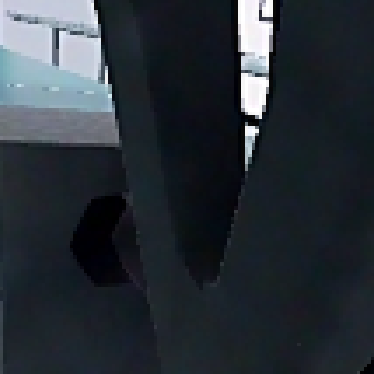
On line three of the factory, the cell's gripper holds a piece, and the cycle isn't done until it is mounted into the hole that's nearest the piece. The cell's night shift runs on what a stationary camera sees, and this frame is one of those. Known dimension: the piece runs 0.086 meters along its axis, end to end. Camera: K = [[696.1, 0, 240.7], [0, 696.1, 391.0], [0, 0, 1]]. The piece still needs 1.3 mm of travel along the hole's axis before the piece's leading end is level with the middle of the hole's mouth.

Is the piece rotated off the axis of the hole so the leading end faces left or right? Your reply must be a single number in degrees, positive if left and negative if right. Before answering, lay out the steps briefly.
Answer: Leading end at [145, 228]
10 mm back along its center line: [181, 271]
If it were straight, that would be at [183, 255]
The difference has a component of 2.2 px left
At about 8.64 px/mm, that's 2.2 / 8.64 = 0.3 mm
Its back end leans asin(0.3 / 10) = 2° that way, so its leading end points right
So: -2

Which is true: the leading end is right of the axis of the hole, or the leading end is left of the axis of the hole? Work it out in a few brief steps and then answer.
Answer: Leading end at [145, 228], hole at [118, 240]
Gap along the axis ≈ 1.3 mm
Pushed straight in, it lands at [141, 225]
Its miss has a component of 23.5 px right
Scale that way ≈ 8.09 px/mm
Offset = 23.5 / 8.09 = 2.9 mm
So: right

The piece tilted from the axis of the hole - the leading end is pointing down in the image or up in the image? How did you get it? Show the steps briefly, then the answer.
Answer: Leading end at [145, 228]
10 mm back along its center line: [181, 271]
If it were straight, that would be at [183, 255]
The difference has a component of 16.0 px down in the image
At about 8.91 px/mm, that's 16.0 / 8.91 = 1.8 mm
Its back end leans asin(1.8 / 10) = 10° that way, so its leading end points up in the image
So: up

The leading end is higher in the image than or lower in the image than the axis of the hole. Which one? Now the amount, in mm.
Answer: higher, 1.3 mm

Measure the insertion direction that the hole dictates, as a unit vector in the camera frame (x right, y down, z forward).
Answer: [-0.50, -0.45, 0.74]

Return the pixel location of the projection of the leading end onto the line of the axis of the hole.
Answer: [122, 244]

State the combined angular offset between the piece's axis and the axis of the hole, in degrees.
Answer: 10 degrees
